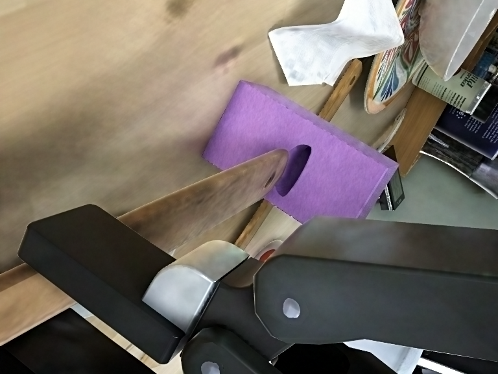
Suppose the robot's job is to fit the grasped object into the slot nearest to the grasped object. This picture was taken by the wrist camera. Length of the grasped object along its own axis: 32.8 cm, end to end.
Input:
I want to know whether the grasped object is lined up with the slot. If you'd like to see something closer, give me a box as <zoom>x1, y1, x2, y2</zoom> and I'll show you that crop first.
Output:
<zoom>110, 60, 320, 270</zoom>
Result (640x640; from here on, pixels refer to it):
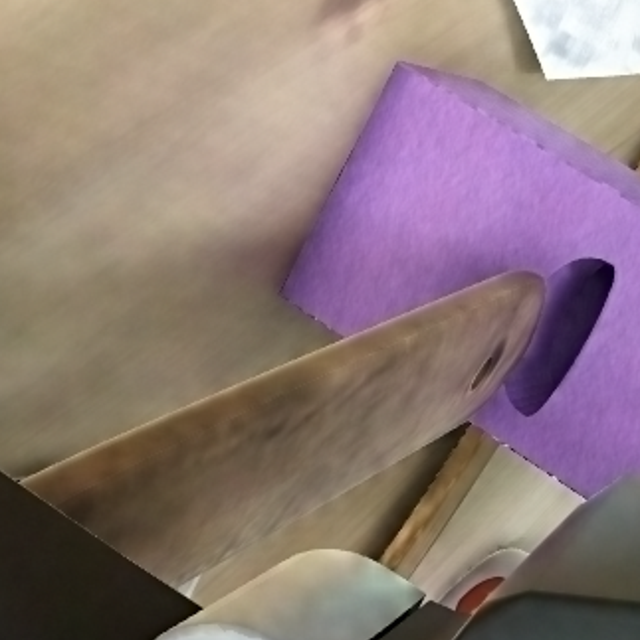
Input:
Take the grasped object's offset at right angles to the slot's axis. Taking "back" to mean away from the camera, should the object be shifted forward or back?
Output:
forward
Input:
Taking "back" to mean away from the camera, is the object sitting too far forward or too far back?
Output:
too far back
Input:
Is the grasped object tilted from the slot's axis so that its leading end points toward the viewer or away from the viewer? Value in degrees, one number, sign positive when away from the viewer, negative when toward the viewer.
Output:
2
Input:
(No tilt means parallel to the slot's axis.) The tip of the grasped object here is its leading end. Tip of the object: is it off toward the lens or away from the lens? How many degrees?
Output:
Away from the lens, 2°
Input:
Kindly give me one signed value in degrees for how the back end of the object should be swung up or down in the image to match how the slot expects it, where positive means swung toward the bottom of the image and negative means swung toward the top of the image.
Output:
-5°
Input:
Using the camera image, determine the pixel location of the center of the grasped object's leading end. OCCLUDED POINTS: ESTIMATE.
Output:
(501,333)
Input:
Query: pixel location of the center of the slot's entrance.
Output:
(552,331)
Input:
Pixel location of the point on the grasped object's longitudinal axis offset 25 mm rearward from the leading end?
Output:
(451,356)
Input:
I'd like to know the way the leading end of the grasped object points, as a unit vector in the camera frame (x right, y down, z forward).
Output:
[0.34, -0.17, 0.92]
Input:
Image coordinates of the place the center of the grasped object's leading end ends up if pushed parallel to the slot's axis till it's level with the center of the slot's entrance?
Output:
(505,332)
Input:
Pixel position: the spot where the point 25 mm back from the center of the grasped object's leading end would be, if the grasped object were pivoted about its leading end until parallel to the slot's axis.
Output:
(443,342)
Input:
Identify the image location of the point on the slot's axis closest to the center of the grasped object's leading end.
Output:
(548,332)
